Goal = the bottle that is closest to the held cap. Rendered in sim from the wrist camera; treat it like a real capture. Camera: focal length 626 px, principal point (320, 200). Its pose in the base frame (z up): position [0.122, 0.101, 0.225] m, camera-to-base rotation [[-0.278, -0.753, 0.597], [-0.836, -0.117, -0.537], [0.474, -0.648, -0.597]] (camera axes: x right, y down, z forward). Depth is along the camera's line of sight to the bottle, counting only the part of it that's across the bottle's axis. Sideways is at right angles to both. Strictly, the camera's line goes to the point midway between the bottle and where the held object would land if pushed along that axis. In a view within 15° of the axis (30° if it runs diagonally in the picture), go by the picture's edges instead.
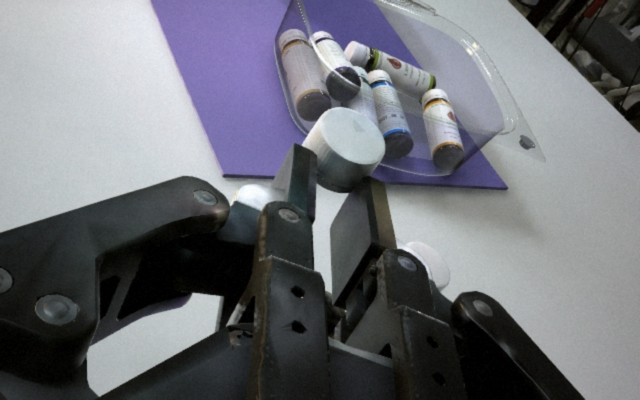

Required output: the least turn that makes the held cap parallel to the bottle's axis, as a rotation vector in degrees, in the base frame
[6, 7, 0]

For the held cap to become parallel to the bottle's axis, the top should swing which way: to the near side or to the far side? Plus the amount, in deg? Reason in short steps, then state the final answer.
If it were straight, the held cap would be seen about 57° from end-on
It's seen about 47° from end-on
Its top leans 57 - 47 = 10° to the near side, so its bottom points to the far side
Final answer: 10° to the far side

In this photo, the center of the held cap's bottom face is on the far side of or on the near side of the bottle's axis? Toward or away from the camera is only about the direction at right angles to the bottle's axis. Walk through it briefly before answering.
Bottom at (332, 163), bottle at (324, 309)
Gap along the axis ≈ 38.8 mm
Pushed straight on, it lands at (275, 243)
Its miss has a component of 21.4 px to the far side
Scale that way ≈ 2.12 px/mm
Offset = 21.4 / 2.12 = 10.1 mm
Final answer: Far side

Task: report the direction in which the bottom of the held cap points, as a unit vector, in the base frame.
[0.12, -0.10, -0.99]

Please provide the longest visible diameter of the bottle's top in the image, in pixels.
51

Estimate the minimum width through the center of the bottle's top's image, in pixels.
35

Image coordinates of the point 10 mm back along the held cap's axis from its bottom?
(347, 142)

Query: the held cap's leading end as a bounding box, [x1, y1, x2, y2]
[299, 135, 364, 193]

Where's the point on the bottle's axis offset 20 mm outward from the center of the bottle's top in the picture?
(356, 273)

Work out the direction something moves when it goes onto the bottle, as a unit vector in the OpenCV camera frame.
[-0.47, 0.65, 0.60]

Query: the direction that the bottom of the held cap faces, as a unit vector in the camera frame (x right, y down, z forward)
[-0.42, 0.56, 0.72]

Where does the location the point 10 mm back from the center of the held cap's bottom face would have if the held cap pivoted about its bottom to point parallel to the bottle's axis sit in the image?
(349, 140)
